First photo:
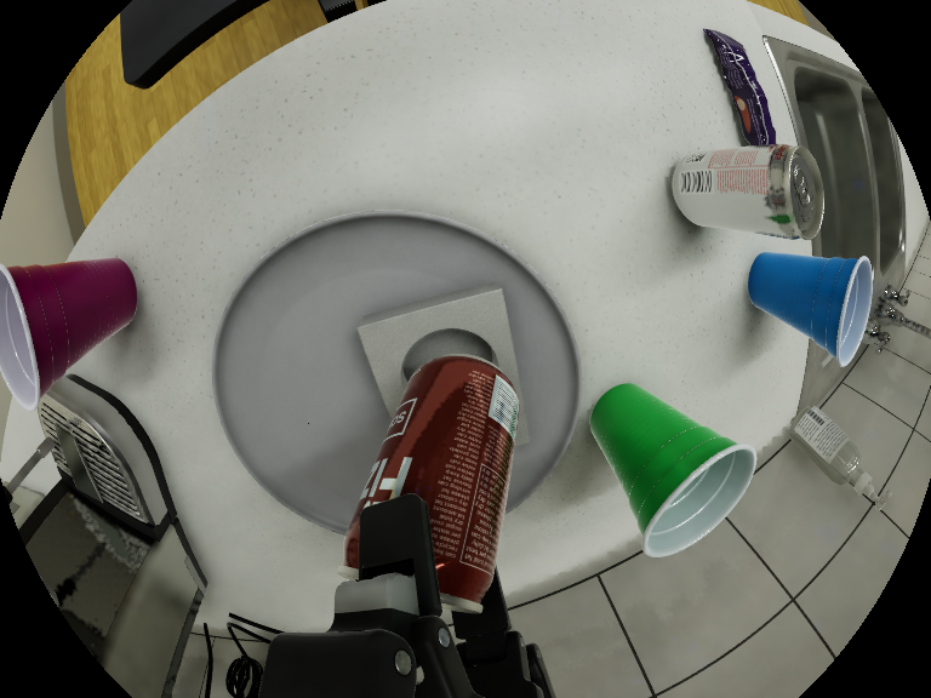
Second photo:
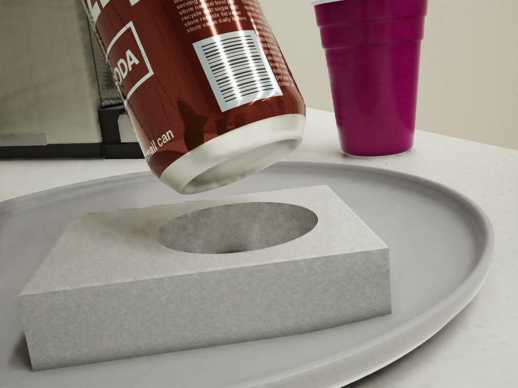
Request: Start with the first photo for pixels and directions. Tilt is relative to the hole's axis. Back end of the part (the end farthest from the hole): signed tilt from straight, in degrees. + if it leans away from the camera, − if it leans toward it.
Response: 18°
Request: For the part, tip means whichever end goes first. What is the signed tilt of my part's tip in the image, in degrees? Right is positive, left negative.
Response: 23°
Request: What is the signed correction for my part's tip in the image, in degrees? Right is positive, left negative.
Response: -23°
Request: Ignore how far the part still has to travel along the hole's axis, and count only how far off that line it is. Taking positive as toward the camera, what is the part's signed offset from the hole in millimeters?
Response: +3.2 mm
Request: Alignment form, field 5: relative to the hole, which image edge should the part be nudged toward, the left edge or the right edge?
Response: Left edge
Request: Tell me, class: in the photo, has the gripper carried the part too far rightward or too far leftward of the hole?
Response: It has carried it too far rightward.
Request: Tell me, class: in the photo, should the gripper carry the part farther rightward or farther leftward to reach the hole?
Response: It should carry it farther leftward.
